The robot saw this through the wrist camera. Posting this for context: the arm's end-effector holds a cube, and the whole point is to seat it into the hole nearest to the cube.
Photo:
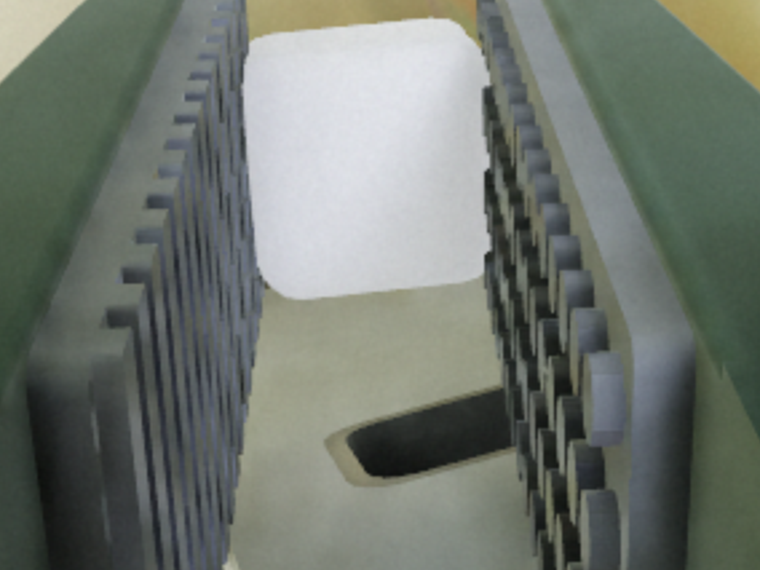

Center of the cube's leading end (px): [376, 273]
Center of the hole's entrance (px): [478, 423]
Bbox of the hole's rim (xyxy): [347, 374, 619, 478]
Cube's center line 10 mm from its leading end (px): [364, 129]
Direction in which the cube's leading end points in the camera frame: [0.08, 0.91, 0.41]
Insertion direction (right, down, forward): [0.22, 0.93, 0.31]
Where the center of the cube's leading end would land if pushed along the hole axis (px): [416, 444]
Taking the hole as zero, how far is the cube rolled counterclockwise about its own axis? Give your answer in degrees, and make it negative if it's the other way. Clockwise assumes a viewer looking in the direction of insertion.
-5
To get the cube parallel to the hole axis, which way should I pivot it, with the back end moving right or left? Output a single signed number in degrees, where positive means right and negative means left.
-8
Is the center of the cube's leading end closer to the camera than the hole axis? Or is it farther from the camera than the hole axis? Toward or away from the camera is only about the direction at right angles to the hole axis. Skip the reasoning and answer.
Closer
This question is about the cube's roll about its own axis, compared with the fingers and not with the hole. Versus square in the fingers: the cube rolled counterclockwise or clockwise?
Counterclockwise
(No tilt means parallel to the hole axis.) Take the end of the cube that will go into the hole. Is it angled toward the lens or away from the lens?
Away from the lens
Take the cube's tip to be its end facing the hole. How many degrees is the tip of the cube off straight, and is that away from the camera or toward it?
6°, away from the camera
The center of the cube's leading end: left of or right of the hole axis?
Left
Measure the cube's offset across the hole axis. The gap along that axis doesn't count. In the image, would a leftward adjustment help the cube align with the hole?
No
